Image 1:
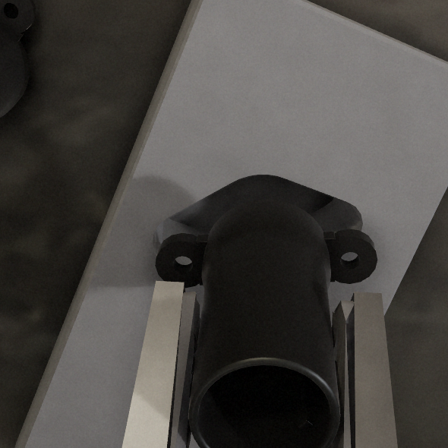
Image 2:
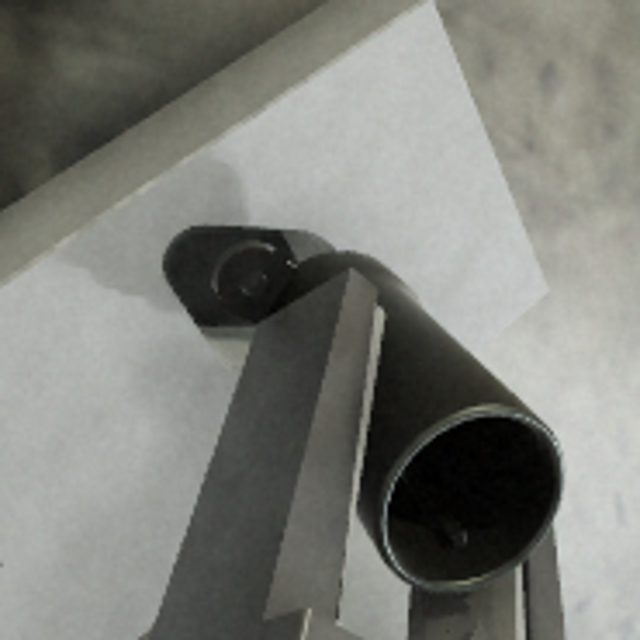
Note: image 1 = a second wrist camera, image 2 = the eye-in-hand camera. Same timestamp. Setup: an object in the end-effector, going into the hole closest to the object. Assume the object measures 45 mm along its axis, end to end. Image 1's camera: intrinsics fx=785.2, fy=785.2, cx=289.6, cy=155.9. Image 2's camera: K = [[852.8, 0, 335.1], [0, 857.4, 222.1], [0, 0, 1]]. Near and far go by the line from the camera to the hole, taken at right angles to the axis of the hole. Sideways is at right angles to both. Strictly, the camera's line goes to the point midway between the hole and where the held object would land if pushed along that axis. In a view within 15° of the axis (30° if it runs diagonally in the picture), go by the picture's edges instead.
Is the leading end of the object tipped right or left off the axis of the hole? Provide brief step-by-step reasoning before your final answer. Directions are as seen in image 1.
Leading end at [266, 254]
30 mm back along its center line: [265, 353]
If it were straight, that would be at [288, 330]
The difference has a component of 28.2 px left
At about 6.41 px/mm, that's 28.2 / 6.41 = 4.4 mm
Its rear end leans asin(4.4 / 30) = 8° that way, so its leading end points right
So: right
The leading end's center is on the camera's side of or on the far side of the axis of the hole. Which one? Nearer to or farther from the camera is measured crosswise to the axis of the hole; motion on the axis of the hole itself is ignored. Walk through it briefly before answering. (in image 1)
Image 1: leading end at [266, 254], hole at [259, 233]
Image 2: leading end at [334, 327], hole at [281, 306]
Let g be the gap along the axis, d the offset away from image 1's camera, and s the offset to the right in image 1
s ≈ 0.2 mm
In image 1 it looks 4.3 mm out along the axis: 0.38 g + 0.92 d = 4.3
In image 2 it looks 8.2 mm out along the axis: 0.52 g + 0.26 d + 0.81 s = 8.2
Solving: g = 16.5 mm, d = -2.2 mm
So: camera's side
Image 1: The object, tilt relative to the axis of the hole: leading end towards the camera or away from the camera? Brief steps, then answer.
Leading end at [266, 254]
30 mm back along its center line: [265, 353]
If it were straight, that would be at [288, 330]
The difference has a component of 17.4 px away from the camera
At about 5.65 px/mm, that's 17.4 / 5.65 = 3.1 mm
Its rear end leans asin(3.1 / 30) = 6° that way, so its leading end points towards the camera
So: towards
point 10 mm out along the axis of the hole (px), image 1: [264, 251]
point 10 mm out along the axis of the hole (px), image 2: [308, 326]
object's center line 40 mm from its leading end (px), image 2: [453, 477]
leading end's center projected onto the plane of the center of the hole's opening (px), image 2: [286, 294]
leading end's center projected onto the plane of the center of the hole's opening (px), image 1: [258, 224]
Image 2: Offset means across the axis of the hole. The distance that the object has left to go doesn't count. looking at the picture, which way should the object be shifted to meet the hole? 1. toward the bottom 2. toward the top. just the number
1
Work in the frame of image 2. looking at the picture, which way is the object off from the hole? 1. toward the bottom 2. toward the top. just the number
2
